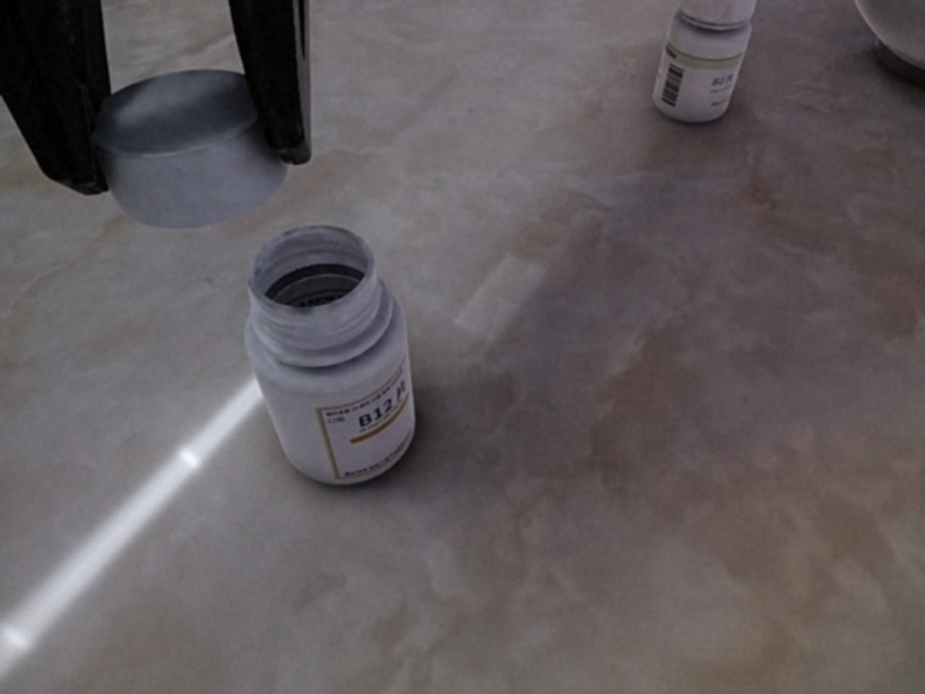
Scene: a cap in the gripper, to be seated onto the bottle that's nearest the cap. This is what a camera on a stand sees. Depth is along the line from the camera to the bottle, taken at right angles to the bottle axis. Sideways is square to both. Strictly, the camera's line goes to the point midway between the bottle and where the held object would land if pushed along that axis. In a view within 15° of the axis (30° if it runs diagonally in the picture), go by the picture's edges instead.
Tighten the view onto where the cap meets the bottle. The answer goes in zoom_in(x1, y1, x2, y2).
zoom_in(90, 0, 500, 410)
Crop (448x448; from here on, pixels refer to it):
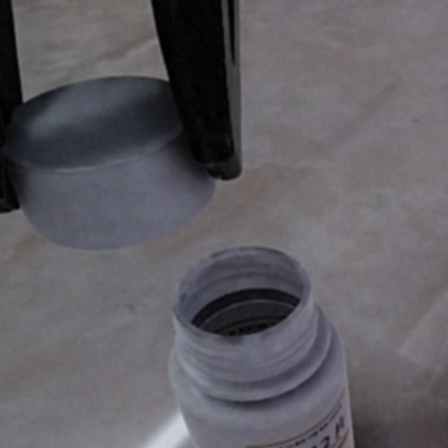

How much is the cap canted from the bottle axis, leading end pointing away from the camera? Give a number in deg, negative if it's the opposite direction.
-4

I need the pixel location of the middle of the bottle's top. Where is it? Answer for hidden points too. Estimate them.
(241, 290)

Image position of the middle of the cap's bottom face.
(124, 195)

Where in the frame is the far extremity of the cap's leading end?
(114, 152)

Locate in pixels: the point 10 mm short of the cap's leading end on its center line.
(103, 135)

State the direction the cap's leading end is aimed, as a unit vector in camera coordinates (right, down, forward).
[0.03, 0.69, 0.72]

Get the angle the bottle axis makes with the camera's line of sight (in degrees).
48°

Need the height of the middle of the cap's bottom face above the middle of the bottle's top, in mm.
21 mm

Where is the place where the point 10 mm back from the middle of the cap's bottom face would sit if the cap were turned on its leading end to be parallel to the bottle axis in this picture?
(103, 138)

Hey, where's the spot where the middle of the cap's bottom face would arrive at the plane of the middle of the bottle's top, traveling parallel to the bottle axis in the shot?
(158, 293)

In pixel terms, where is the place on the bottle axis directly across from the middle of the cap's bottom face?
(218, 192)
